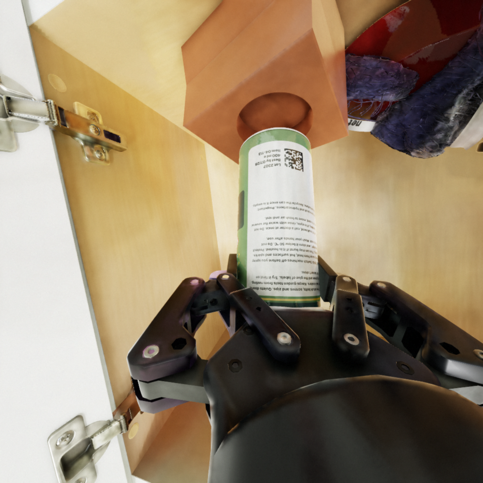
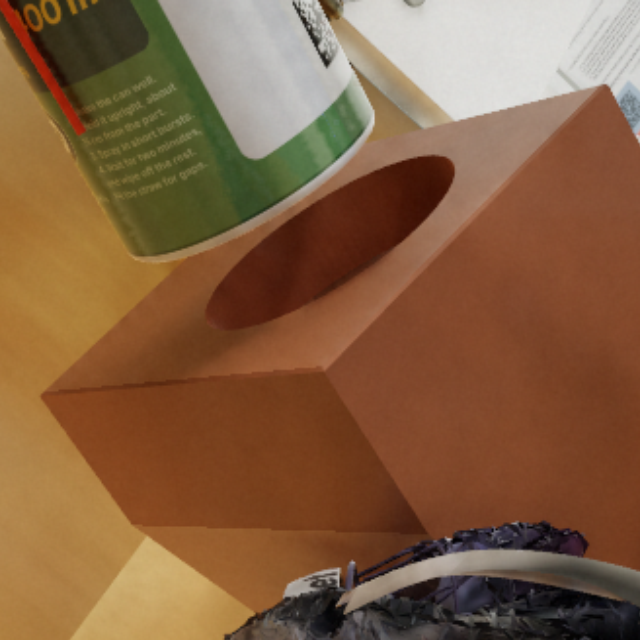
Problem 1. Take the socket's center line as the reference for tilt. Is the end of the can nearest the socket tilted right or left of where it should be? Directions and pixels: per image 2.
left
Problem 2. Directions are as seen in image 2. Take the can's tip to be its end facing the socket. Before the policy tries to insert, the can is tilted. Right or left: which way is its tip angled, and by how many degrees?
Left, 3 degrees
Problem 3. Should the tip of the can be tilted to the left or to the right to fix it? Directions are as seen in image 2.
The tip should be tilted to the right.
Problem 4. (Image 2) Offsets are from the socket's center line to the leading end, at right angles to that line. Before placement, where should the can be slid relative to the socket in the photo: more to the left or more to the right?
It should be slid more to the right.
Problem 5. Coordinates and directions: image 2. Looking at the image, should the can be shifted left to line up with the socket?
No
